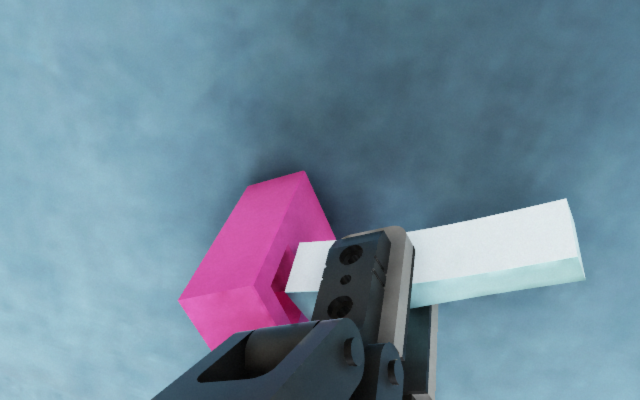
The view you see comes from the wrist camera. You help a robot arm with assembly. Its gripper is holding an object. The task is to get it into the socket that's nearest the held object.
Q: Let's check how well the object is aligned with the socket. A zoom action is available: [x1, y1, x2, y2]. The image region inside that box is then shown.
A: [220, 80, 540, 400]
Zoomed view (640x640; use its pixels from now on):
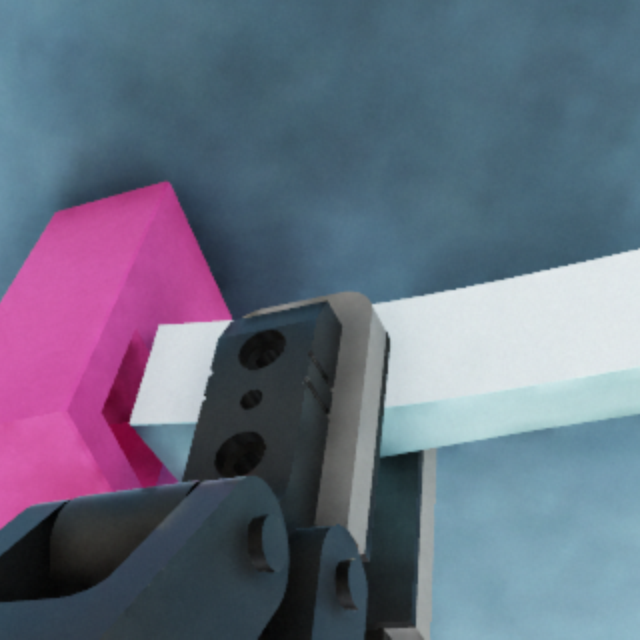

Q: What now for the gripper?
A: Swing the object's rear end 7° away from the camera, pivoting on its leading end. Turn it 11° clockwise, as seen from its rear end. Shift the object 6.5 mm towards the camera. Then guide it straight in.

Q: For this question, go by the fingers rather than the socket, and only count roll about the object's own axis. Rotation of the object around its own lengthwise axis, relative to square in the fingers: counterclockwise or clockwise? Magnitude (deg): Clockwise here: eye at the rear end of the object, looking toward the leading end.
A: 0°

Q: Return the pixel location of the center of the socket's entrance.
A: (143, 411)

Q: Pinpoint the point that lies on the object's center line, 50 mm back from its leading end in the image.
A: (493, 345)

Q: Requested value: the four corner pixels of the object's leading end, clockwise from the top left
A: (159, 325), (208, 390), (184, 488), (128, 423)

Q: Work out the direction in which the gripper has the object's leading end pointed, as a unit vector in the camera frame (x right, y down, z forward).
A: [-0.86, 0.23, 0.46]

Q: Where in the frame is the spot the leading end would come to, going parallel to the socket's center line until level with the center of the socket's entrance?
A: (161, 408)

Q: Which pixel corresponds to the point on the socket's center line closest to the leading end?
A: (154, 409)

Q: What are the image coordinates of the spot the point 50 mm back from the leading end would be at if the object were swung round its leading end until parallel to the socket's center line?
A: (501, 341)

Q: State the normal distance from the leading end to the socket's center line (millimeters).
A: 6.5 mm
